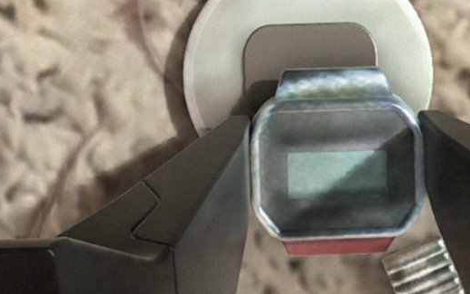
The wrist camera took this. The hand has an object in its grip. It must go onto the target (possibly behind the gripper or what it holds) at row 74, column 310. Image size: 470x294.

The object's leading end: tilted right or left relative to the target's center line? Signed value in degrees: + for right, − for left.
0

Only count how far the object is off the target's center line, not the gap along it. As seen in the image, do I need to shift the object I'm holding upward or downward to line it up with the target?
upward

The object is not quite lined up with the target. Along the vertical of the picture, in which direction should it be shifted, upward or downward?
Upward
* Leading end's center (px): (333, 158)
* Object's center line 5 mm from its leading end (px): (336, 166)
